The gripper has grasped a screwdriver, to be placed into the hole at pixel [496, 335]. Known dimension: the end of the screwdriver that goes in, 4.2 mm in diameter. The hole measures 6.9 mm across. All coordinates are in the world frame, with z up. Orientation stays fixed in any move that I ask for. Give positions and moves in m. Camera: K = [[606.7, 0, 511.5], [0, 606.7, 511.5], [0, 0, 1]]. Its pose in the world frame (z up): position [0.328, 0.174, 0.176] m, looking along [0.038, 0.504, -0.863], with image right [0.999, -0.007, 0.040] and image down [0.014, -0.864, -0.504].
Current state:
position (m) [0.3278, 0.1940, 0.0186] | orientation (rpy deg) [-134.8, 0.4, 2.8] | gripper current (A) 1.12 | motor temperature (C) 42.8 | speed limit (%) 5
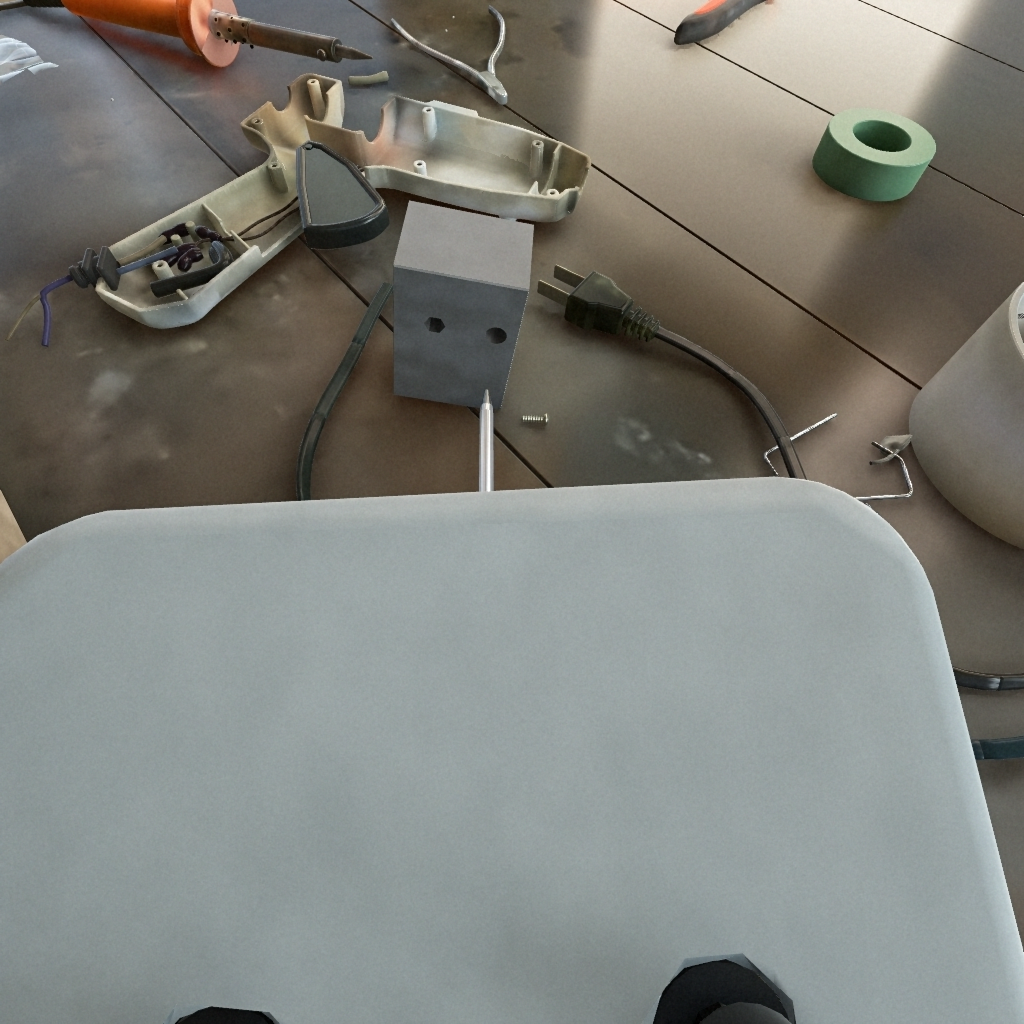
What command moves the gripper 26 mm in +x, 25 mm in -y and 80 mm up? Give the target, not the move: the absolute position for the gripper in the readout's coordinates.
[0.3538, 0.1690, 0.0986]
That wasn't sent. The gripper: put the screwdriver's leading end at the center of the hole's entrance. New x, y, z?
[0.3306, 0.2085, 0.0283]
